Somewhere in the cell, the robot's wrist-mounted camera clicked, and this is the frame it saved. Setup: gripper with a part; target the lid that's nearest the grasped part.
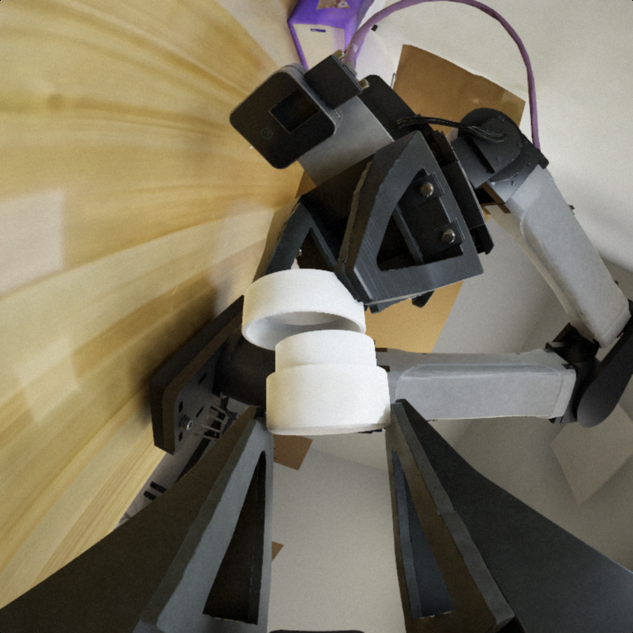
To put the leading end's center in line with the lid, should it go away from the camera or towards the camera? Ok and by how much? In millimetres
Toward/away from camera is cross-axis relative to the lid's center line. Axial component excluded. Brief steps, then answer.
Leading end at (324, 348), lid at (303, 335)
Gap along the axis ≈ 1.5 mm
Pushed straight in, it lands at (324, 343)
Its miss has a component of 8.7 px away from the camera
Scale that way ≈ 1.18 px/mm
Offset = 8.7 / 1.18 = 7.4 mm
=> 7.4 mm towards

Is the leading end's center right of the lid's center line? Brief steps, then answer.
Leading end at (324, 348), lid at (303, 335)
Gap along the axis ≈ 1.5 mm
Pushed straight in, it lands at (324, 343)
Its miss has a component of 20.7 px right
Scale that way ≈ 3.54 px/mm
Offset = 20.7 / 3.54 = 5.8 mm
=> yes

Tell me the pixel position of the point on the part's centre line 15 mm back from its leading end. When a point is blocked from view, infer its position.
(327, 399)

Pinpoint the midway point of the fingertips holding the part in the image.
(327, 417)
